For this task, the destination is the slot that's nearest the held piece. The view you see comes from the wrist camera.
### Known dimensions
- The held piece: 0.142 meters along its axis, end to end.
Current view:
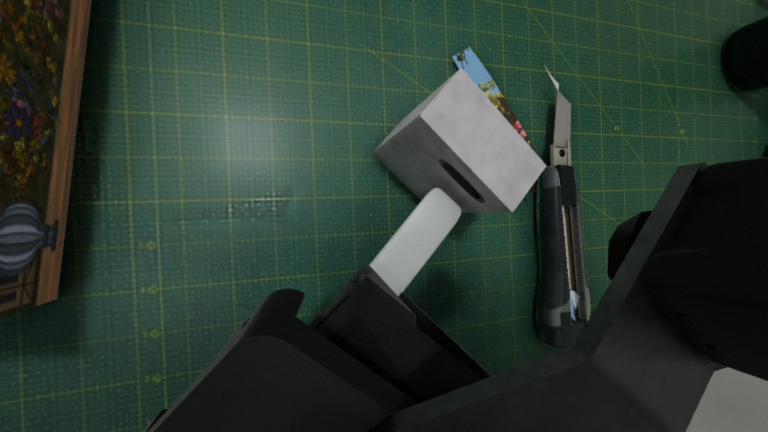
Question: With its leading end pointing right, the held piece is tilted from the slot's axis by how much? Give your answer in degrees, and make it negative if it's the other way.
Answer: 0
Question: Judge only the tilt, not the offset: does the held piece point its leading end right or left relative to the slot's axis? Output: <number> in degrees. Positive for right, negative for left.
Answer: 0
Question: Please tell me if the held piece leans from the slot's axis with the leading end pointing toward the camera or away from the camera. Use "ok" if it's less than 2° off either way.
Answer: Toward
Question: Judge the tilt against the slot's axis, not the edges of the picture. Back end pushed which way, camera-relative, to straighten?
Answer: Toward the camera.
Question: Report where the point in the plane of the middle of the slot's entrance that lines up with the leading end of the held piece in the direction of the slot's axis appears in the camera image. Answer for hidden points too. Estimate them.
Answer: (455, 191)
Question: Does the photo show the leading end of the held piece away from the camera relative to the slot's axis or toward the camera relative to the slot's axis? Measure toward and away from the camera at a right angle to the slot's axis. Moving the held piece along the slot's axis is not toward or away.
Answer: Away
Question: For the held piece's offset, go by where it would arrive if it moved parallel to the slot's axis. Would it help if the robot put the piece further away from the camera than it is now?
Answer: No
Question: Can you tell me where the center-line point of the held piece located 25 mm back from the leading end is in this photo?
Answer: (422, 232)
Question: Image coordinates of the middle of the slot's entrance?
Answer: (462, 181)
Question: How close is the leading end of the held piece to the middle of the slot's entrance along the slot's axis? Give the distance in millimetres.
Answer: 4.8 mm
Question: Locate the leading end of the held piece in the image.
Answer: (450, 197)
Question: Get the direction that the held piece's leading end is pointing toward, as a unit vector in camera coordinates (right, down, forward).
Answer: [0.63, -0.77, 0.12]
